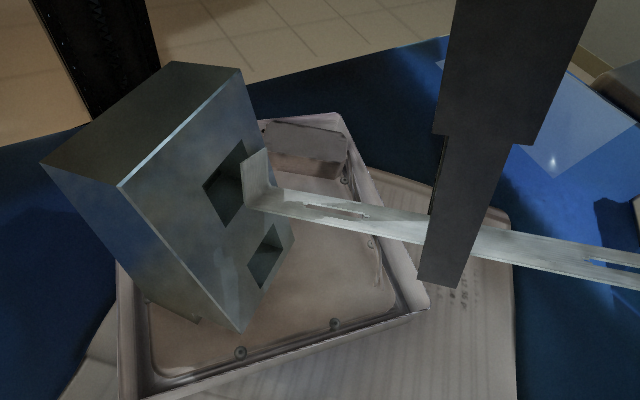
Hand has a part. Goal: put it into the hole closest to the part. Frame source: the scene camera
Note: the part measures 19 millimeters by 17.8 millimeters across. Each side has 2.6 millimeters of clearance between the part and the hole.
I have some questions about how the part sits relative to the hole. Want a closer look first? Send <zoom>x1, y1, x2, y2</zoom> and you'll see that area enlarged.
<zoom>170, 30, 440, 300</zoom>
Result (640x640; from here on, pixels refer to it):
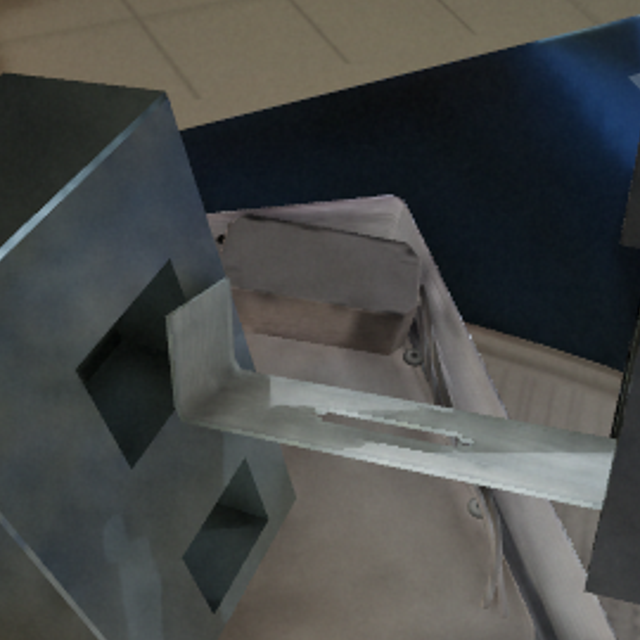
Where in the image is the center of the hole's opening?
[150, 365]
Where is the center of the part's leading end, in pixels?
[201, 346]
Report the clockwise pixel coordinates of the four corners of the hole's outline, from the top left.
[170, 258], [209, 362], [131, 469], [75, 369]
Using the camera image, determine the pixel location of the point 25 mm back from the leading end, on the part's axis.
[344, 372]
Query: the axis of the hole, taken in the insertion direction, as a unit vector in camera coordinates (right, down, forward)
[-0.91, -0.23, 0.35]
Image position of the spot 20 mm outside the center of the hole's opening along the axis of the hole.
[262, 395]
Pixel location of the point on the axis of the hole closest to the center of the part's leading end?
[164, 369]
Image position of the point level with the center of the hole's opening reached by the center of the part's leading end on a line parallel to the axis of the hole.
[188, 343]
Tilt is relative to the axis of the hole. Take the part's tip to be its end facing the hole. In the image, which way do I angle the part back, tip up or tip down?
Tip up
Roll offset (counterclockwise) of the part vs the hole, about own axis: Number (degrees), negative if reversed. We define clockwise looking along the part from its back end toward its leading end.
-22
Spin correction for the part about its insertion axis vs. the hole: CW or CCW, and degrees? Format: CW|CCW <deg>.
CCW 22
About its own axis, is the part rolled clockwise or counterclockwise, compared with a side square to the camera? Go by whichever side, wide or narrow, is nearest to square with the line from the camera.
Counterclockwise
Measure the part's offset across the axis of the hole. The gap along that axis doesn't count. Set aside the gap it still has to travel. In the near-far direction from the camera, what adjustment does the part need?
Move it nearer the camera.
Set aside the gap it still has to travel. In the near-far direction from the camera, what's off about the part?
It's too far from the camera.
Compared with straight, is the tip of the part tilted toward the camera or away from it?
The tip is tilted 4° toward the camera.
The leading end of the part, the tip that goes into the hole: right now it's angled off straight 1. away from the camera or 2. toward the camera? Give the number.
2
